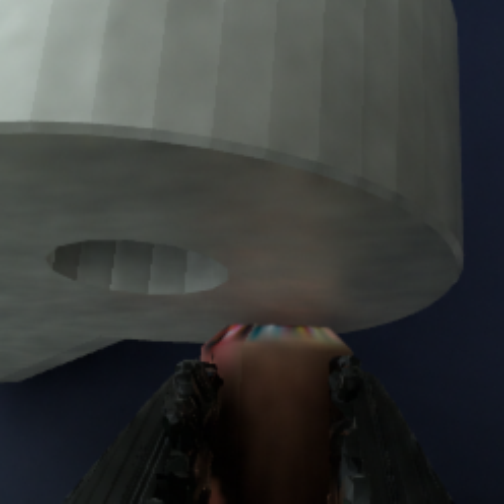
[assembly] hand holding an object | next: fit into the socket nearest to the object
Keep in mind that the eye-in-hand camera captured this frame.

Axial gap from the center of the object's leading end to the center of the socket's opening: 0.22 cm
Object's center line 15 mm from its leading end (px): [272, 474]
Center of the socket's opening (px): [139, 269]

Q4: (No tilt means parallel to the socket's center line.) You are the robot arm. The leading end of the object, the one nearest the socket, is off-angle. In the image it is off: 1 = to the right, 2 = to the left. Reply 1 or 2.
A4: 2
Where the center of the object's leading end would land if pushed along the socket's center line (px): [279, 307]

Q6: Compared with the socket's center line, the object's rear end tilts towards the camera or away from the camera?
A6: Away

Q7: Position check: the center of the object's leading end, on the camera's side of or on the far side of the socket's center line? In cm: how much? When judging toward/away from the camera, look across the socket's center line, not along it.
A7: Far side, 1.04 cm
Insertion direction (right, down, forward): [0.03, -0.90, 0.43]
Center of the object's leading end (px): [278, 327]
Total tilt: 11°
